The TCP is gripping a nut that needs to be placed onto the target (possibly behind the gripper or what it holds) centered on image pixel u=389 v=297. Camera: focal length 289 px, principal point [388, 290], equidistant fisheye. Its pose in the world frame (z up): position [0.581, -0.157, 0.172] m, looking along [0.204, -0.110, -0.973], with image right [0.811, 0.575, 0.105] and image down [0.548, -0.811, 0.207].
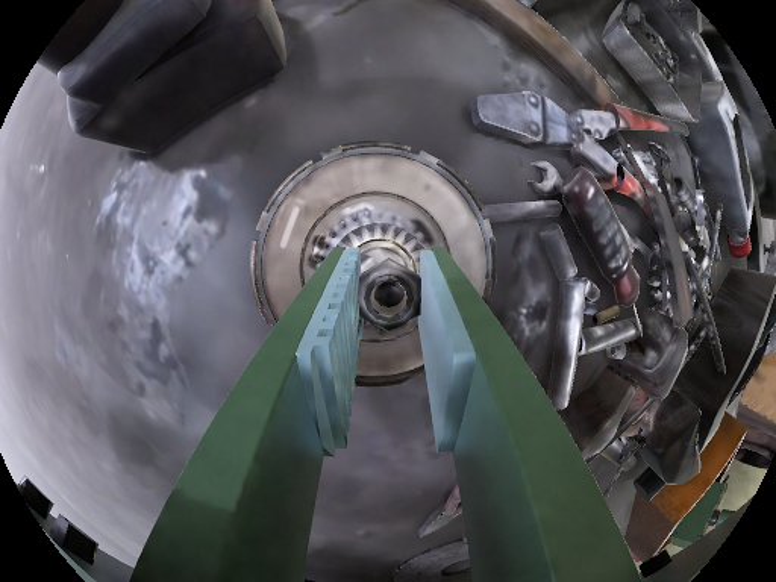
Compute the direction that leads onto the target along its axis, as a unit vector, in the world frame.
[0.00, 0.00, -1.00]
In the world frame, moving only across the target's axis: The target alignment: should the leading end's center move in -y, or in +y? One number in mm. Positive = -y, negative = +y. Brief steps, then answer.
Move right ≈ 0.4 mm, along [0.82, 0.58, 0.00]
Move down in the image ≈ 2.0 mm, along [0.58, -0.82, 0.00]
y: 0.4 × 0.58 + 2.0 × -0.82 = -1.4 mm
=> 1.4
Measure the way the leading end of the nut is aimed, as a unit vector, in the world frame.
[0.09, 0.07, -0.99]
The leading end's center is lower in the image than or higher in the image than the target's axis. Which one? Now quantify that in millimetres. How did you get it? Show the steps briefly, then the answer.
Leading end at [388, 291], target at [389, 297]
Gap along the axis ≈ 1.4 mm
Pushed straight on, it lands at [388, 290]
Its miss has a component of 6.9 px up in the image
Scale that way ≈ 3.39 px/mm
Offset = 6.9 / 3.39 = 2.0 mm
=> higher, 2.0 mm
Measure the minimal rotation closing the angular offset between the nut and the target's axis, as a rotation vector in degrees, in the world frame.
[-4, 5, 0]
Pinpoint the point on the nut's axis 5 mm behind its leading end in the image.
[388, 295]
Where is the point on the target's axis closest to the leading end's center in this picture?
[390, 298]
